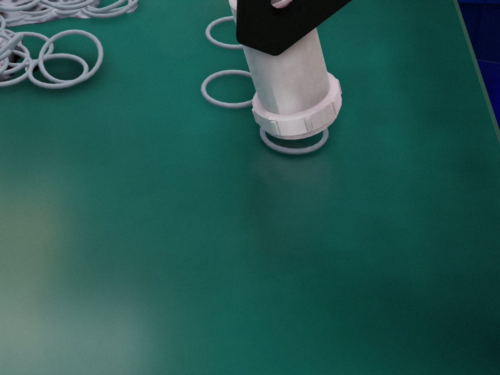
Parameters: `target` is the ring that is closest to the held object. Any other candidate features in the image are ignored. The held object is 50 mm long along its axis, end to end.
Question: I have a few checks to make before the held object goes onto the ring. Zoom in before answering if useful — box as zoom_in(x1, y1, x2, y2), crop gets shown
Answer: zoom_in(210, 10, 390, 190)
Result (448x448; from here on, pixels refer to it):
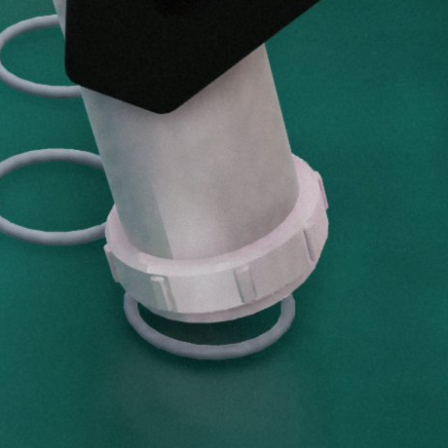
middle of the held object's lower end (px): (227, 266)
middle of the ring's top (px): (209, 299)
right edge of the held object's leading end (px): (322, 250)
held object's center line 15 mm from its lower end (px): (202, 177)
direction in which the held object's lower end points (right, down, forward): [0.25, 0.75, 0.61]
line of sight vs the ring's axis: 54°
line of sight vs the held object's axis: 55°

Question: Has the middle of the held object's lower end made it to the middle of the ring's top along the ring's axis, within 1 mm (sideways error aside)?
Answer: no
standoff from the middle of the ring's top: 8 mm
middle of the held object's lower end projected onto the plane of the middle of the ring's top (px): (224, 313)
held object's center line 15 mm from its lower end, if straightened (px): (232, 174)

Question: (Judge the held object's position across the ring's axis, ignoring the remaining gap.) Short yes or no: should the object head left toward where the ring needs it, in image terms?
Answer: Yes

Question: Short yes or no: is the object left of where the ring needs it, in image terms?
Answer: No

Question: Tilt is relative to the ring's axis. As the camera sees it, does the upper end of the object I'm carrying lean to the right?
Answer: No

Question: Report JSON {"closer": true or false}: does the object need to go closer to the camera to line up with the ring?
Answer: {"closer": false}
